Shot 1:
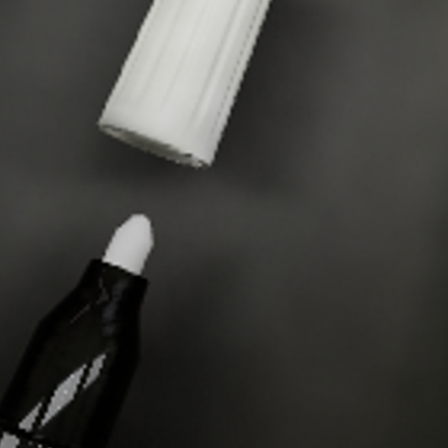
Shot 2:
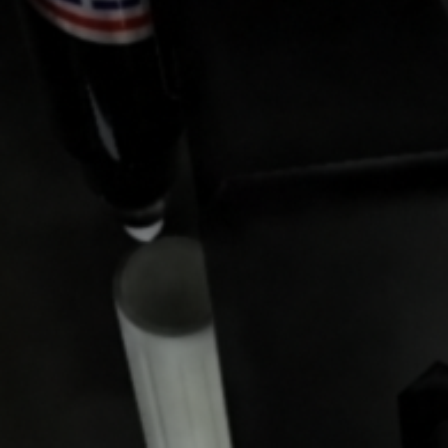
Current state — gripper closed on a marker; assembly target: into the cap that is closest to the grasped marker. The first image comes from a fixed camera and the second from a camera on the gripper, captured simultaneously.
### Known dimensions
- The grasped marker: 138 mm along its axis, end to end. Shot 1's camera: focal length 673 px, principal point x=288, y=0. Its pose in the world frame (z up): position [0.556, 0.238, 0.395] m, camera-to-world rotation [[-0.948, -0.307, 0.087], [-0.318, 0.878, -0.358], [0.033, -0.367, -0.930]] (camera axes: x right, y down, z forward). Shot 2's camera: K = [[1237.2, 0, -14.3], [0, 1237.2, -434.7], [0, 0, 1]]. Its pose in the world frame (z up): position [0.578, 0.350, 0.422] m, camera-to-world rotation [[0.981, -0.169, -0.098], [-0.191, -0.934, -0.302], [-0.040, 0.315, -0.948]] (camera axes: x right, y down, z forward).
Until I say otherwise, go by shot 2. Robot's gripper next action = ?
Tilt the marker's rear end 8.8 deg away from the camera, pivoting on its leading end. Move the marker 0.19 cm right. Then push it straight in.
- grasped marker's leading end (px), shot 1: x=143, y=215
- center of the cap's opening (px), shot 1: x=153, y=147
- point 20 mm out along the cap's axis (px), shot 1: x=78, y=332
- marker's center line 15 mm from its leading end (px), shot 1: x=80, y=362
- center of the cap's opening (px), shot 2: x=173, y=280
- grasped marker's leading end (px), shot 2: x=146, y=235
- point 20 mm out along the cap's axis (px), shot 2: x=145, y=137
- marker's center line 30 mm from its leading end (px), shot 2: x=105, y=42
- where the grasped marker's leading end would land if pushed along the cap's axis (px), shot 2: x=156, y=284
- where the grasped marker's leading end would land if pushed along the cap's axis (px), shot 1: x=168, y=152
